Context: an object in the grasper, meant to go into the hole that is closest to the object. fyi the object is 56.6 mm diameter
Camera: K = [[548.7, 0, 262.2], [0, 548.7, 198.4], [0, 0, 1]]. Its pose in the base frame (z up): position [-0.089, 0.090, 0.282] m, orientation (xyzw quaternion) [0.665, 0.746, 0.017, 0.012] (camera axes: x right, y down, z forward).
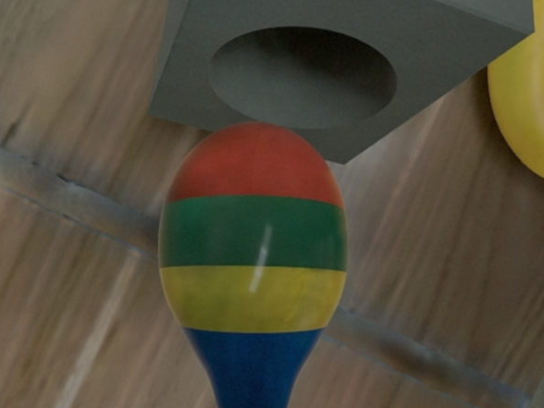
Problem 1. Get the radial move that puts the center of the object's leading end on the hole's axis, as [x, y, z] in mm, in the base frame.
[-1.2, 13.1, 3.0]
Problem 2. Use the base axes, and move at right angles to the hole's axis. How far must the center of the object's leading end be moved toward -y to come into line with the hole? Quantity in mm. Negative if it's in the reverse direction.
-13.1
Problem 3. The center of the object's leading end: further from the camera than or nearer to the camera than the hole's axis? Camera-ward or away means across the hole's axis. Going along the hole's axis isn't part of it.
further
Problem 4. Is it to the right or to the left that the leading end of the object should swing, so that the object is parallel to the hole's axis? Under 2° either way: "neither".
right
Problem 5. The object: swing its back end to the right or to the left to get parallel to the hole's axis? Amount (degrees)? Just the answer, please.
6° left
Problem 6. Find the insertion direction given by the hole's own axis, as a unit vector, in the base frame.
[-0.93, 0.00, -0.37]
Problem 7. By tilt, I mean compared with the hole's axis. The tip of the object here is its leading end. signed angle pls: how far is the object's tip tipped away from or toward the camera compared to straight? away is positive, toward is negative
-10°
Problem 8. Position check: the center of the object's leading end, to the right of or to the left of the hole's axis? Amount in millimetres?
13.1 mm left
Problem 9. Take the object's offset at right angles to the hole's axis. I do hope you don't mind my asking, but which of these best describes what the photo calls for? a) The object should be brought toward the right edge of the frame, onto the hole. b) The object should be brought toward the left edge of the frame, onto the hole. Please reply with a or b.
a
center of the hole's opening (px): (300, 85)
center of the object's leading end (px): (254, 124)
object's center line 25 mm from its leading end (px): (254, 203)
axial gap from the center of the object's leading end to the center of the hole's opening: 13.8 mm
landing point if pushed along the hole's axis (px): (259, 86)
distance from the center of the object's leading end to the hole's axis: 13.5 mm
